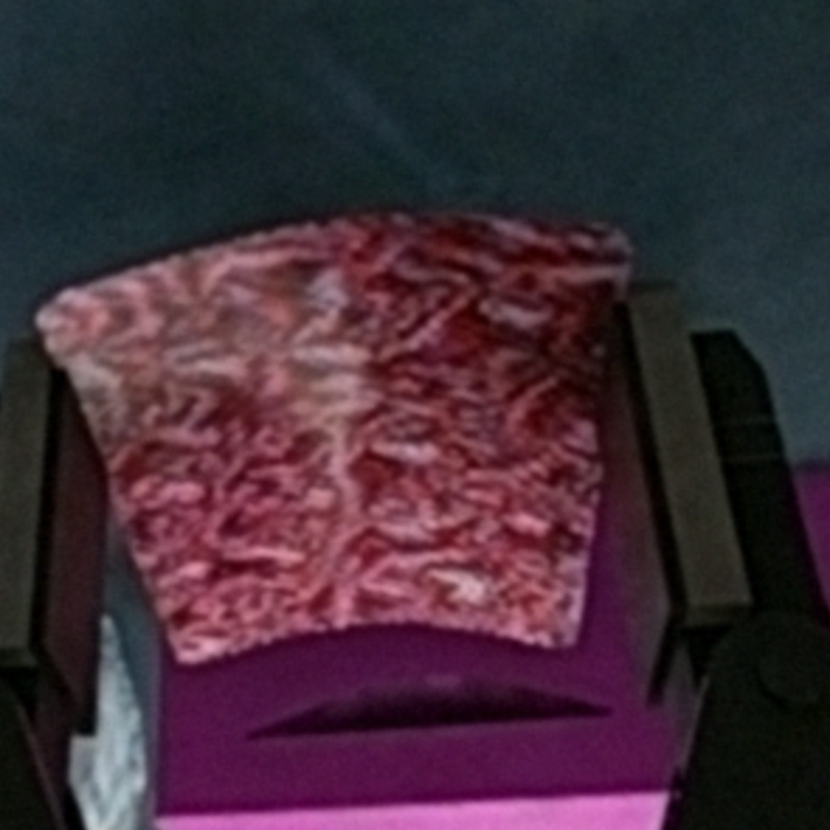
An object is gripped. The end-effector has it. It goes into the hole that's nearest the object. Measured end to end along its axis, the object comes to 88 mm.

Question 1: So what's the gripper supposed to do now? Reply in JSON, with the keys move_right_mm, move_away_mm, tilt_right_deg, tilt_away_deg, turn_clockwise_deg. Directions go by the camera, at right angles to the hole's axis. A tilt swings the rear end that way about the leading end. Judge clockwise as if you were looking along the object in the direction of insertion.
{"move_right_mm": 4.7, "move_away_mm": 1.4, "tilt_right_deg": -4, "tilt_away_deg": 0, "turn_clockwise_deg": 0}
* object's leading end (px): (373, 639)
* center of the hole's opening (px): (422, 702)
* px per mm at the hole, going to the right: 6.2
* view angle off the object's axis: 24.7 degrees
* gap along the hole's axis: 30.9 mm
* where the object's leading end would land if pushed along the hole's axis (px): (396, 717)
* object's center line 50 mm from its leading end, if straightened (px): (322, 463)
